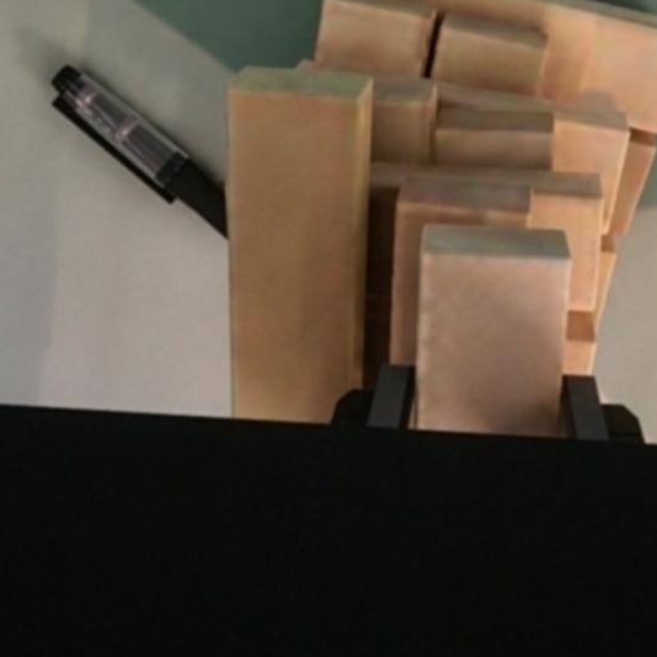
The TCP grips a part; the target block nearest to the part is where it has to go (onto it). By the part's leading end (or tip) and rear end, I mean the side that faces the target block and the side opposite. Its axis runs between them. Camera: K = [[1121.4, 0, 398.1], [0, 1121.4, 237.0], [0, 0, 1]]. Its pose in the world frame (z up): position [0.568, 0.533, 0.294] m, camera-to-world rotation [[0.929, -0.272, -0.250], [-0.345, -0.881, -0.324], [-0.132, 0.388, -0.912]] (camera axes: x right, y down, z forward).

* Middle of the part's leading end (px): [483, 416]
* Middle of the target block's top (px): [451, 385]
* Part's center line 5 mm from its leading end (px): [484, 429]
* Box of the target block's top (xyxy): [381, 199, 533, 550]
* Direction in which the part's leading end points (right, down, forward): [0.07, -0.33, 0.94]
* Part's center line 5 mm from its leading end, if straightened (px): [482, 431]
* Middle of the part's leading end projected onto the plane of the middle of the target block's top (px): [487, 388]
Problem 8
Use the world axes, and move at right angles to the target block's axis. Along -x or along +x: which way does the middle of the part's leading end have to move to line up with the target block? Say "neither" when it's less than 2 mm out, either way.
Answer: -x
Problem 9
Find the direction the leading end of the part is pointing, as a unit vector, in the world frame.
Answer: [-0.08, -0.04, -1.00]
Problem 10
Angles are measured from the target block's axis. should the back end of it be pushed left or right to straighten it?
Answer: left
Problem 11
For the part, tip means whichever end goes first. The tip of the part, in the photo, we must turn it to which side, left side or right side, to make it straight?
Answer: right
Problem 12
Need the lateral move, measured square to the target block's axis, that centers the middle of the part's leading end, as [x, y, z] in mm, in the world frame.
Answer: [-6.5, 2.4, 0.0]
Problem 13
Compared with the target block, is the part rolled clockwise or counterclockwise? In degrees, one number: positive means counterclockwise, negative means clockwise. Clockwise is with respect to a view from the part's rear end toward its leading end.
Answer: 1
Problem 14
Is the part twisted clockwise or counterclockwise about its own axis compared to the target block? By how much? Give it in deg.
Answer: 1° counterclockwise
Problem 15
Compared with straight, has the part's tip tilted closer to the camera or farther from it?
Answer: Farther from the camera.
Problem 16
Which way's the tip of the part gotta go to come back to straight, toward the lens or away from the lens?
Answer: Toward
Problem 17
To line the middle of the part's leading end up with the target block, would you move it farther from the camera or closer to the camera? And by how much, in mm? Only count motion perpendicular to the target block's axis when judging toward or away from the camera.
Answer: 0.7 mm farther
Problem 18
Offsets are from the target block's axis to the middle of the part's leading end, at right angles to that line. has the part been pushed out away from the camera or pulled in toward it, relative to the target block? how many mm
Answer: pulled in toward the camera, 0.7 mm
